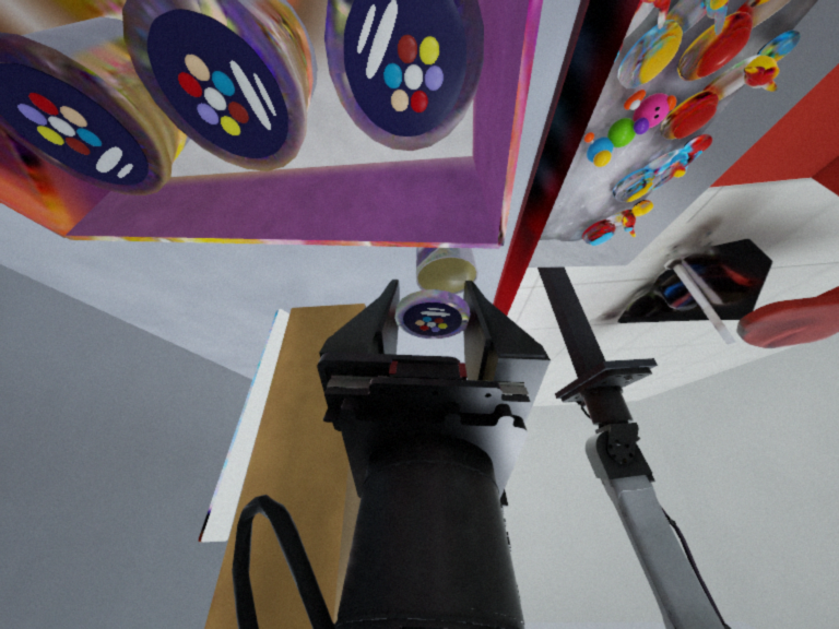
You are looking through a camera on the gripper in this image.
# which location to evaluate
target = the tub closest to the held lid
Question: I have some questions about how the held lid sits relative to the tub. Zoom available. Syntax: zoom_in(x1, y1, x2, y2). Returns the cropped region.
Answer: zoom_in(390, 250, 510, 370)
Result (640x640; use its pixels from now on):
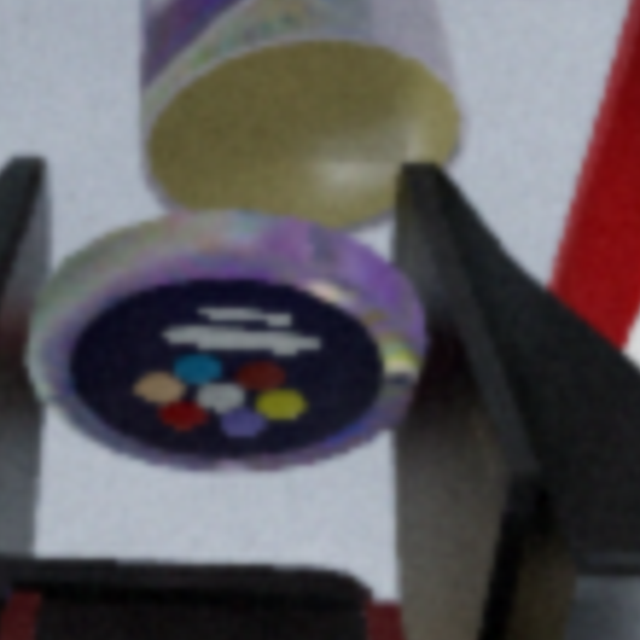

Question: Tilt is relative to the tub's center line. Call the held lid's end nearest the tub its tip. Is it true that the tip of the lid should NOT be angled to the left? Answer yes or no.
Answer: no

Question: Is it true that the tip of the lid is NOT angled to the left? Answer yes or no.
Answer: yes

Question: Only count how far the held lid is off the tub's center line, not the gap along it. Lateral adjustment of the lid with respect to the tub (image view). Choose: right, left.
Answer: Right

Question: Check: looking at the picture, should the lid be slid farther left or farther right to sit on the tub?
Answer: Farther right

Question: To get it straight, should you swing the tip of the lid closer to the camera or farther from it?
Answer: closer
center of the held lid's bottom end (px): (226, 340)
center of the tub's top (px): (303, 152)
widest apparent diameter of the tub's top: 213 px
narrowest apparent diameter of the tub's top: 134 px
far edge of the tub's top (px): (306, 216)
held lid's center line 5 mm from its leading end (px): (225, 374)
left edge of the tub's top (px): (197, 163)
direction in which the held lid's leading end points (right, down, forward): [0.05, -0.81, 0.58]
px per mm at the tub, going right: 7.6
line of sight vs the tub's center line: 51 deg
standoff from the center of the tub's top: 29 mm
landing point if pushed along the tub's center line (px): (213, 156)
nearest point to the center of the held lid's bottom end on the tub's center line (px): (324, 336)
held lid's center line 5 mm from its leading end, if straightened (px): (229, 375)
